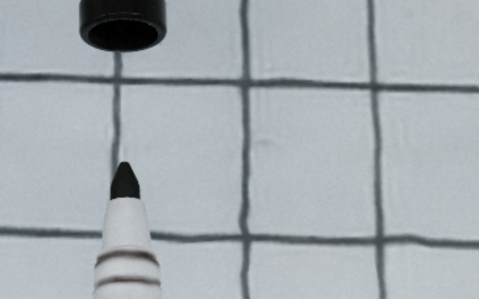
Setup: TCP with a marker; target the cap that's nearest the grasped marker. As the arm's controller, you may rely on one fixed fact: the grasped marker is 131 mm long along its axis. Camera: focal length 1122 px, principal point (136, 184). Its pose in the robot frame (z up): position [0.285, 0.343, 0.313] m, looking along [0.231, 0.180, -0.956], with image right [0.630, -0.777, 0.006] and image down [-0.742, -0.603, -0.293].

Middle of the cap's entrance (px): (123, 35)
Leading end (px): (124, 162)
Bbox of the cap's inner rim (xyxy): [88, 20, 158, 50]
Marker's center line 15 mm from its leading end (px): (126, 241)
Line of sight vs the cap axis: 65°
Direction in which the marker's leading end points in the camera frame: [-0.03, -0.93, 0.37]
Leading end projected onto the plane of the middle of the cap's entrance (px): (122, 44)
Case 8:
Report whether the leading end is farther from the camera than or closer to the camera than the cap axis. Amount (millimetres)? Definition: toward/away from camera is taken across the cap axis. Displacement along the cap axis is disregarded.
4.0 mm farther
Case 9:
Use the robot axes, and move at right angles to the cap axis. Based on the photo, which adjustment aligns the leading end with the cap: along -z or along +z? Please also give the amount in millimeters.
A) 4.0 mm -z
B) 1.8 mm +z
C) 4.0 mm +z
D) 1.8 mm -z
C
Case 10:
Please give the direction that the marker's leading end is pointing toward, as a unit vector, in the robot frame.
[0.76, 0.65, -0.09]
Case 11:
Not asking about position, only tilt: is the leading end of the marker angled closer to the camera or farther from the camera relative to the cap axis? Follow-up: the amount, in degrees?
4° farther
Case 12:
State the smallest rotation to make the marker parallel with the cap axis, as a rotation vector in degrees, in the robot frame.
[3, -3, -1]
